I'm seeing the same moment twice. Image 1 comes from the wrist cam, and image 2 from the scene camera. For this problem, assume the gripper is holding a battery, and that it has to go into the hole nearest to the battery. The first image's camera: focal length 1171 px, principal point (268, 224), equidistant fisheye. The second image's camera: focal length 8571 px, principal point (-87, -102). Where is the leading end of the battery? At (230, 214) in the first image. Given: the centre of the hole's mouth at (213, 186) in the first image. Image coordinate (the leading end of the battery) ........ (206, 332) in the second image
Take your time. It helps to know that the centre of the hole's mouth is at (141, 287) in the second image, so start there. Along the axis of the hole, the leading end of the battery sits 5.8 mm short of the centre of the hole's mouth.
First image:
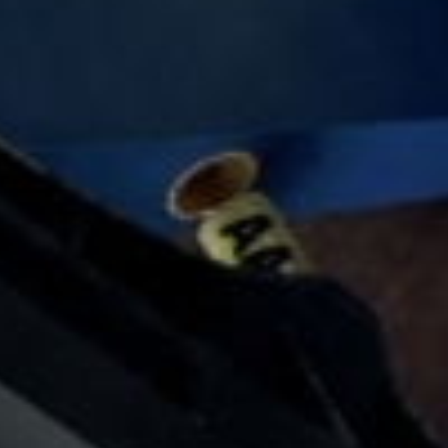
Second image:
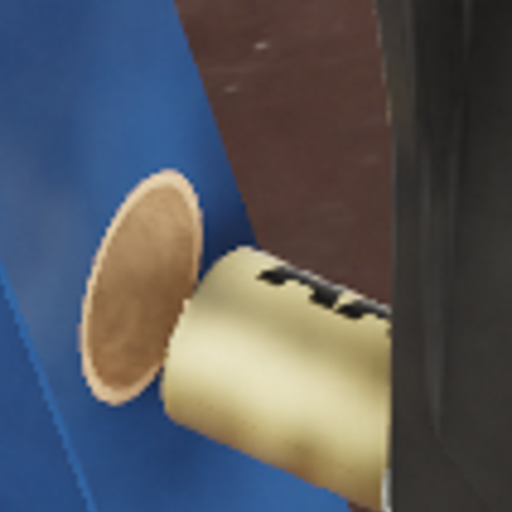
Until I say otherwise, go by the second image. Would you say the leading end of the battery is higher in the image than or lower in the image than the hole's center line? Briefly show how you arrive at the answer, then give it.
Leading end at (206, 332), hole at (141, 287)
Gap along the axis ≈ 5.8 mm
Pushed straight in, it lands at (138, 312)
Its miss has a component of 24.3 px down in the image
Scale that way ≈ 13.72 px/mm
Offset = 24.3 / 13.72 = 1.8 mm
Answer: lower
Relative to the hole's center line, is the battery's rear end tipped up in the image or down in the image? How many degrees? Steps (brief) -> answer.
Leading end at (206, 332)
10 mm back along its center line: (325, 385)
If it were straight, that would be at (327, 368)
The difference has a component of 16.5 px down in the image
At about 13.87 px/mm, that's 16.5 / 13.87 = 1.2 mm
Its rear end leans asin(1.2 / 10) = 7° that way, so its leading end points up in the image
Answer: 7° down
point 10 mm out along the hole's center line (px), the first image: (237, 229)
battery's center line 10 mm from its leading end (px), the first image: (260, 259)
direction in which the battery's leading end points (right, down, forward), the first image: [-0.52, -0.78, 0.33]
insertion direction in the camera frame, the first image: [-0.45, -0.76, 0.46]
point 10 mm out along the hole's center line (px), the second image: (261, 323)
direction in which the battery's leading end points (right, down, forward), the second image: [-0.84, -0.36, 0.40]
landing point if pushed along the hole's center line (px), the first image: (216, 190)
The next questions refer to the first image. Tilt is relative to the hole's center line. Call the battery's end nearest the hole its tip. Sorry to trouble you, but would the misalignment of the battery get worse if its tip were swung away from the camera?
No
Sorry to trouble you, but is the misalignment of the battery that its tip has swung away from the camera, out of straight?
No
